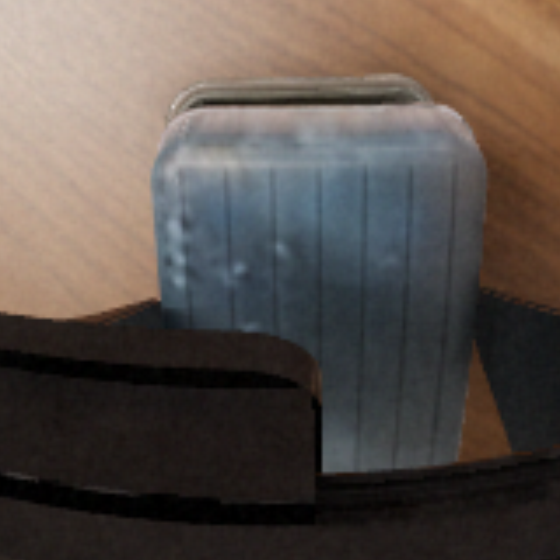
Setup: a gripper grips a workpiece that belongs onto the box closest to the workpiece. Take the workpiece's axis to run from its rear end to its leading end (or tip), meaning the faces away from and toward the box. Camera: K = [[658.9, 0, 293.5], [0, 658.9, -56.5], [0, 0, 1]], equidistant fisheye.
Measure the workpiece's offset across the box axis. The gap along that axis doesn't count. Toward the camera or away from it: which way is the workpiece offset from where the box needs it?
Away
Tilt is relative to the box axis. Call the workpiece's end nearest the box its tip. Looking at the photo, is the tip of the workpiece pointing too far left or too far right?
It's pointing too far right.
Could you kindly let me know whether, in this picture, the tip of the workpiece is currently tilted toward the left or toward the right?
The tip is tilted toward the right.
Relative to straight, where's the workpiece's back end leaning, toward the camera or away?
It's leaning away from the camera.
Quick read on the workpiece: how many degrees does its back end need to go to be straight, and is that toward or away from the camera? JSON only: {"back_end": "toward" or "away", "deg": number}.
{"back_end": "toward", "deg": 9}
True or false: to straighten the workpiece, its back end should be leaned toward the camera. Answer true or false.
true
